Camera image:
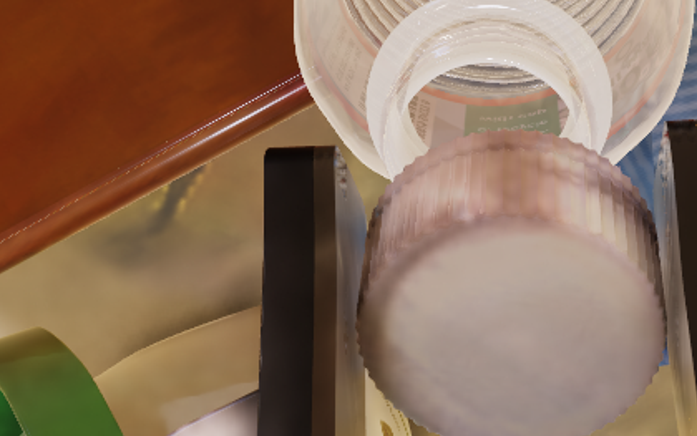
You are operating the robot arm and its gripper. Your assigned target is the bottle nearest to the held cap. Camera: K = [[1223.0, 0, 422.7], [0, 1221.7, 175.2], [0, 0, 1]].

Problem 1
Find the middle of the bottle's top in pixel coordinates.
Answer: [486, 149]
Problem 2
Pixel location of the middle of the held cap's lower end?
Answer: [510, 251]
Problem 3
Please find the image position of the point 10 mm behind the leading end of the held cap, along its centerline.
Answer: [510, 310]
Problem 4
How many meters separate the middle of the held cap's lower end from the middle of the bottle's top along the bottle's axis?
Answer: 0.0213 m
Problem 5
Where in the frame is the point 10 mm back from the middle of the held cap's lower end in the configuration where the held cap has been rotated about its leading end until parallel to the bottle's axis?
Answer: [511, 298]
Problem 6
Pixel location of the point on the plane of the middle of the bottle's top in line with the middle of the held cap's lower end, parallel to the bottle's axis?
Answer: [510, 170]
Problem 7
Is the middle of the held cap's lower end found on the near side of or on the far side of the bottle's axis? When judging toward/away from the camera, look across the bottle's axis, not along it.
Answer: far side
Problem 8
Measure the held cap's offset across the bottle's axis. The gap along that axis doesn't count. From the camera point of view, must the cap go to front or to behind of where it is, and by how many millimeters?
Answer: To front, 2.8 mm
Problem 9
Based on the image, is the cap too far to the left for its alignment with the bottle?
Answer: No
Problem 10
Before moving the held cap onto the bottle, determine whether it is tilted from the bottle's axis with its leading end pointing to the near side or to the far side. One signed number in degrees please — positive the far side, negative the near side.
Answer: -8
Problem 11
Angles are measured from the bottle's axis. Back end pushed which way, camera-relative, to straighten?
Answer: Toward the camera.
